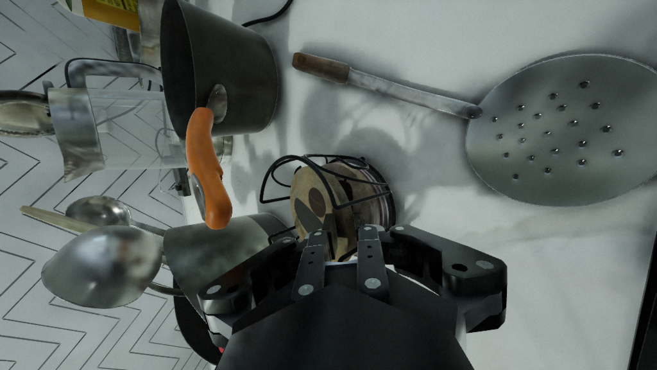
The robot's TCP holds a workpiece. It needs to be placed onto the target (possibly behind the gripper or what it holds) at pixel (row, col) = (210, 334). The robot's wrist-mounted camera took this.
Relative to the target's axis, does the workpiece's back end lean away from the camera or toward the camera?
away

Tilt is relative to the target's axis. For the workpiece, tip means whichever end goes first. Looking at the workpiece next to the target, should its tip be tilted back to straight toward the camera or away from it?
Its tip should be tilted back away from the camera.

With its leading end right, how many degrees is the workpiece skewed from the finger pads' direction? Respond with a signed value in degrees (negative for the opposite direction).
49.2
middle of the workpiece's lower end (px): [321, 215]
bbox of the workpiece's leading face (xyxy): [297, 165, 356, 265]
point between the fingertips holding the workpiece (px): [345, 223]
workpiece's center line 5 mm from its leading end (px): [317, 216]
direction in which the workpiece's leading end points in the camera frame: [0.81, -0.20, 0.56]
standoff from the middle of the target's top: 1.80 cm
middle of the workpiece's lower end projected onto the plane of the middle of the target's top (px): [334, 211]
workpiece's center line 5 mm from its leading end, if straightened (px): [318, 216]
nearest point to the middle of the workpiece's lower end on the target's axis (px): [321, 214]
